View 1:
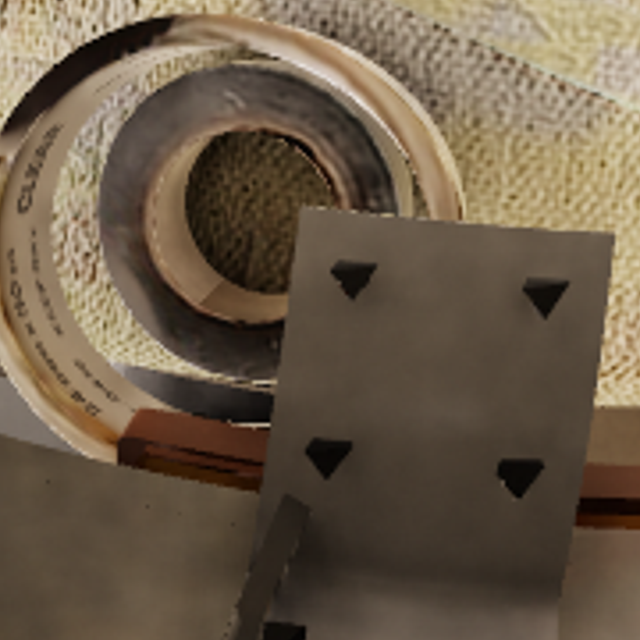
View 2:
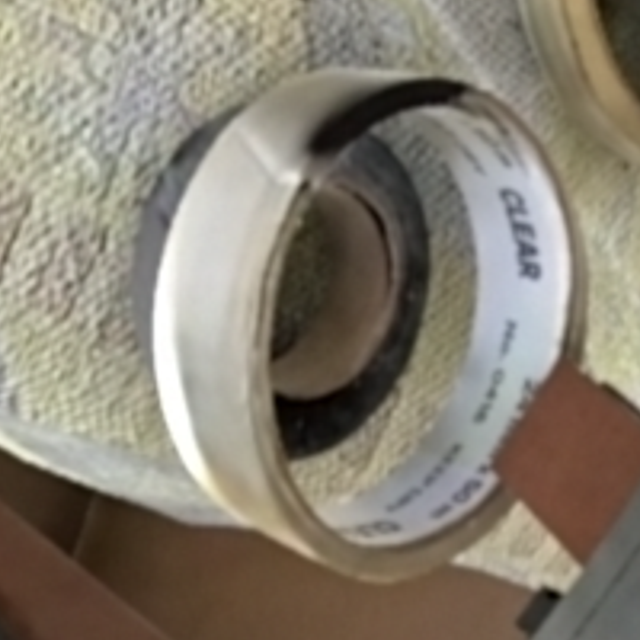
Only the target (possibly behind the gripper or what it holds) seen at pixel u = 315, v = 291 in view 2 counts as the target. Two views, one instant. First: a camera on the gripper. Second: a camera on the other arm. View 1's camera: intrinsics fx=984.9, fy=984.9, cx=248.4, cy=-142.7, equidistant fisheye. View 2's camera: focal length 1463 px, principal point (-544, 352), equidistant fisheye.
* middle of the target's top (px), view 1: (243, 226)
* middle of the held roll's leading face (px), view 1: (237, 237)
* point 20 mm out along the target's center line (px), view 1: (220, 243)
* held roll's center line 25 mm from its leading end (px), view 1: (207, 255)
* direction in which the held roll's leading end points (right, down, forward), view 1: [0.21, 0.24, 0.95]
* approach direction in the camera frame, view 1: [0.22, 0.19, 0.96]
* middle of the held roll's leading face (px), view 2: (341, 304)
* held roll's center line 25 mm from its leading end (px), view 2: (427, 326)
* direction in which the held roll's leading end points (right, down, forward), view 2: [-0.13, -0.19, 0.97]
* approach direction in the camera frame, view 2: [-0.11, -0.23, 0.97]
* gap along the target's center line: 8 mm
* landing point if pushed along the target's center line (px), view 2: (316, 295)
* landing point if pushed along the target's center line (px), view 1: (246, 230)

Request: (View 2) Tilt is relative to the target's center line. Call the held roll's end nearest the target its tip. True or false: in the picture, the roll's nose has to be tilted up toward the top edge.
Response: True

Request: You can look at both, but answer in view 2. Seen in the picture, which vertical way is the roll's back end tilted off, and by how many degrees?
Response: Up, 3°
